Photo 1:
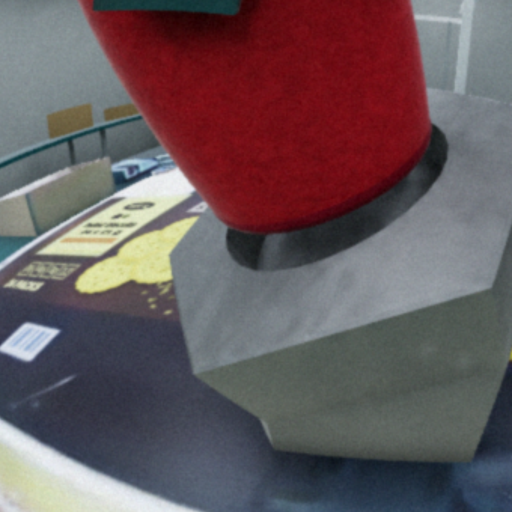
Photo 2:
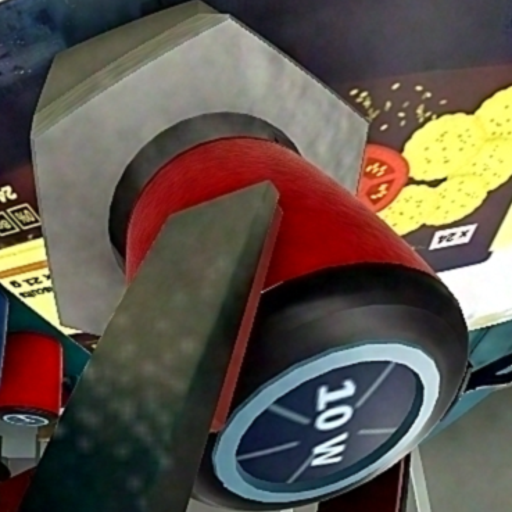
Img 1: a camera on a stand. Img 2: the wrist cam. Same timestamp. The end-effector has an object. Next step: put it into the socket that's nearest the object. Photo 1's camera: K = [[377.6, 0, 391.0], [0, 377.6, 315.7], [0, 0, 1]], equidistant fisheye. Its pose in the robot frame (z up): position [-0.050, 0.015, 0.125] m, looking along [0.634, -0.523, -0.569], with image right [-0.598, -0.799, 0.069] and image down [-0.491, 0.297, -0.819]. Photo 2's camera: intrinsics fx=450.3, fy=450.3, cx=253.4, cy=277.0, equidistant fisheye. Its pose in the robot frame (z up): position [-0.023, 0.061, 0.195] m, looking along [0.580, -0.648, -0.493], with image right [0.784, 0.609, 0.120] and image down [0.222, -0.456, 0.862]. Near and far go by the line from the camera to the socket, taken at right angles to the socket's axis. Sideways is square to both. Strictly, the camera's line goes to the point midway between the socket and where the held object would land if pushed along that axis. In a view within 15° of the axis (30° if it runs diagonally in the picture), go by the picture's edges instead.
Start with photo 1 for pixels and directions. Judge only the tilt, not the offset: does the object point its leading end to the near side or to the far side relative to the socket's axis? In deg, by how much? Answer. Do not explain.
6° to the far side

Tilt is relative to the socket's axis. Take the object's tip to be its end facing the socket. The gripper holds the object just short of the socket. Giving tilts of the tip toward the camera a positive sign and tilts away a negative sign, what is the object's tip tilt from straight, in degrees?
-6°

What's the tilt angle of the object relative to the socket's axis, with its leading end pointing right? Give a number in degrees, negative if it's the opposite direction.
-5

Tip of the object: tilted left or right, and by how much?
Left by 5°

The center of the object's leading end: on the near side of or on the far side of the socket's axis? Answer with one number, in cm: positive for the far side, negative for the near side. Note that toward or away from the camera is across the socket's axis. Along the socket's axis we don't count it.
+0.50

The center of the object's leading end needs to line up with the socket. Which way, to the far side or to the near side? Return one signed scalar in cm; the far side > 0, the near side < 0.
-0.50

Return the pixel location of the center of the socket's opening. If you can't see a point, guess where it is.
(326, 178)

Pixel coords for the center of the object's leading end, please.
(316, 153)

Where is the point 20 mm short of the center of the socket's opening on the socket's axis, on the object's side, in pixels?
(298, 126)

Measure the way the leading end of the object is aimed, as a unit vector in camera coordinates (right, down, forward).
[0.22, 0.53, 0.82]

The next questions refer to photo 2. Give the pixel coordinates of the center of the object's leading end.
(231, 236)

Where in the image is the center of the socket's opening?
(217, 218)

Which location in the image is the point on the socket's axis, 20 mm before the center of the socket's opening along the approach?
(238, 243)

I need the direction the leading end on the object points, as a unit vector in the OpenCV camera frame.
[-0.27, -0.53, 0.80]

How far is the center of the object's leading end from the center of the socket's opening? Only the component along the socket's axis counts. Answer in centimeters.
0.72 cm

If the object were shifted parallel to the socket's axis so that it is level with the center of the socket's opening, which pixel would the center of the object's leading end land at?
(224, 227)

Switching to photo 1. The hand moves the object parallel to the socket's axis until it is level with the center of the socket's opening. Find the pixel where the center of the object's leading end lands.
(326, 171)
